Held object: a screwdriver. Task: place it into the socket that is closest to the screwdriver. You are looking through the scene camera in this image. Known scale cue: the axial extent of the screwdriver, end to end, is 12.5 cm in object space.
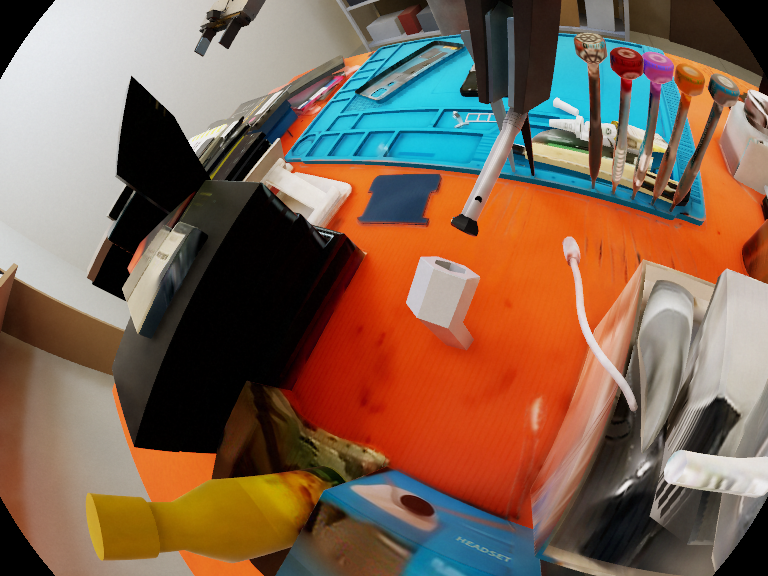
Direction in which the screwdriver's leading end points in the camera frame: [-0.39, 0.85, 0.36]

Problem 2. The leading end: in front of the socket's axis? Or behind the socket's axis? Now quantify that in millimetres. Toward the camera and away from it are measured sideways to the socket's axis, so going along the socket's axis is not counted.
Hard to tell from this view: probably between 7 mm in front and 3 mm behind. I'd look again from closer, or from another side.
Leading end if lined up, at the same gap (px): [462, 230]
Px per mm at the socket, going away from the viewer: 0.4
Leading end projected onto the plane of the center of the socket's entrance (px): [450, 266]

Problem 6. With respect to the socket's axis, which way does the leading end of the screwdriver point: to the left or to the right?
Left
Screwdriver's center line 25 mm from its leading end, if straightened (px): [478, 179]
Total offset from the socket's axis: 0 mm
